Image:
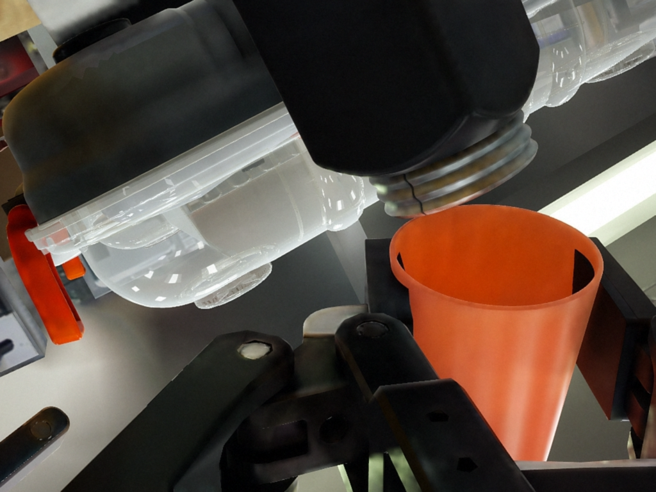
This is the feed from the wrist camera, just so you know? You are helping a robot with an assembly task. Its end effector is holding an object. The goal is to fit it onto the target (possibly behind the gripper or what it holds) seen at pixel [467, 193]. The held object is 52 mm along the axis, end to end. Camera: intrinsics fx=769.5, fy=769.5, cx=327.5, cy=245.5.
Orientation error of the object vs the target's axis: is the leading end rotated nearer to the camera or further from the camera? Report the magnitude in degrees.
nearer, 14°
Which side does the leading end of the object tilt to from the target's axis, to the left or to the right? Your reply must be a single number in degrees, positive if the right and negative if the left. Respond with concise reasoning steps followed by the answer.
Leading end at [494, 248]
30 mm back along its center line: [483, 372]
If it were straight, that would be at [552, 378]
The difference has a component of 61.3 px to the left
At about 4.91 px/mm, that's 61.3 / 4.91 = 12.5 mm
Its back end leans asin(12.5 / 30) = 25° that way, so its leading end points to the right
Final answer: 25
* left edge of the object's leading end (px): [388, 252]
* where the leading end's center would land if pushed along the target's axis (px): [469, 192]
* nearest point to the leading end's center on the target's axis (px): [491, 249]
